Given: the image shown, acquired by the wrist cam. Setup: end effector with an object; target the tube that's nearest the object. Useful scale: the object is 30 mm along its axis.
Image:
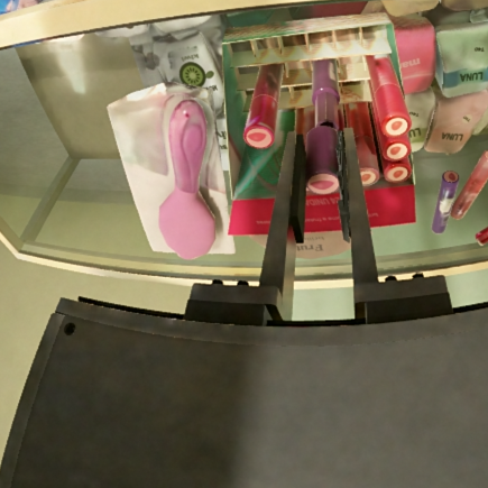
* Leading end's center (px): (323, 137)
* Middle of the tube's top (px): (327, 128)
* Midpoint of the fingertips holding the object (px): (322, 147)
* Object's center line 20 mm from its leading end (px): (323, 167)
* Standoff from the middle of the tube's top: 14.2 mm
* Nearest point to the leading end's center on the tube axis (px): (327, 146)
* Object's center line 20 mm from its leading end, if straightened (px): (323, 165)
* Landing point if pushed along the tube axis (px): (322, 120)
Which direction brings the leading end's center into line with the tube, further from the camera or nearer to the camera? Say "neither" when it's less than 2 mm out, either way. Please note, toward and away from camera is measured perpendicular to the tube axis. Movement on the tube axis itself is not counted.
Further
